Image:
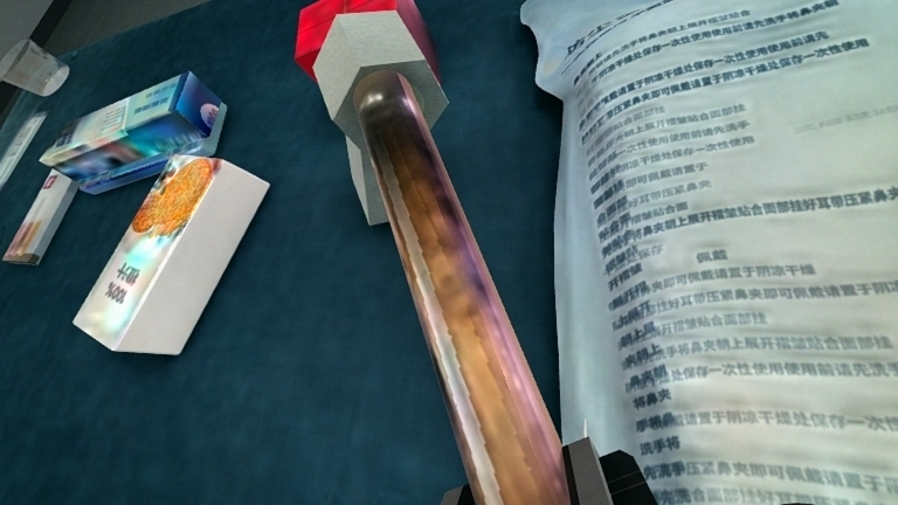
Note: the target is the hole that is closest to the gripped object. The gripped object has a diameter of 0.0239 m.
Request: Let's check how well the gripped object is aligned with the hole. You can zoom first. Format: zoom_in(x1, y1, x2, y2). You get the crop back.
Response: zoom_in(210, 0, 540, 330)
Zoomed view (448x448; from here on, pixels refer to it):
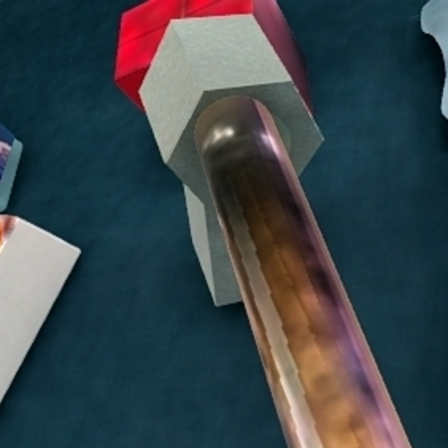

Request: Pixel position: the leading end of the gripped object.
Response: (233, 129)

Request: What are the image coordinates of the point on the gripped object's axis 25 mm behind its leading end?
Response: (253, 185)

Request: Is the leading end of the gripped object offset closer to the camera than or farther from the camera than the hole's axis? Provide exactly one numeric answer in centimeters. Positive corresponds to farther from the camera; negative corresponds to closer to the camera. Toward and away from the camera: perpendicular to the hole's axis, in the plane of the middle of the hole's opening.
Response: -1.15

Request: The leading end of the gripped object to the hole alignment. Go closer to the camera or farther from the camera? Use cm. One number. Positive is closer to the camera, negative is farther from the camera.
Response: -1.15

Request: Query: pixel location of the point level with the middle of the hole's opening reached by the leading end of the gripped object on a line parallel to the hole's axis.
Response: (231, 125)

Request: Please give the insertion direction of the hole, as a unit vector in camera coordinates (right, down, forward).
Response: [-0.36, -0.78, 0.51]

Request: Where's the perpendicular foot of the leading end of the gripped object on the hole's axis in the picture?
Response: (250, 155)

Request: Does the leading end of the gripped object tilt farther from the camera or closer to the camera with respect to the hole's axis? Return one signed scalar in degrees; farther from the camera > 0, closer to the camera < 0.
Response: 0

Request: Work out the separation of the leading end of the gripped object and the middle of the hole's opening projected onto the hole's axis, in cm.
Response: 0.21

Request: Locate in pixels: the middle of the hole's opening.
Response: (248, 151)

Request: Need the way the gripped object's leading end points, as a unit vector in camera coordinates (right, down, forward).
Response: [-0.30, -0.81, 0.51]

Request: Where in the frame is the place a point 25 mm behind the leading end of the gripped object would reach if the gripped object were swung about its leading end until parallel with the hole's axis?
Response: (259, 182)
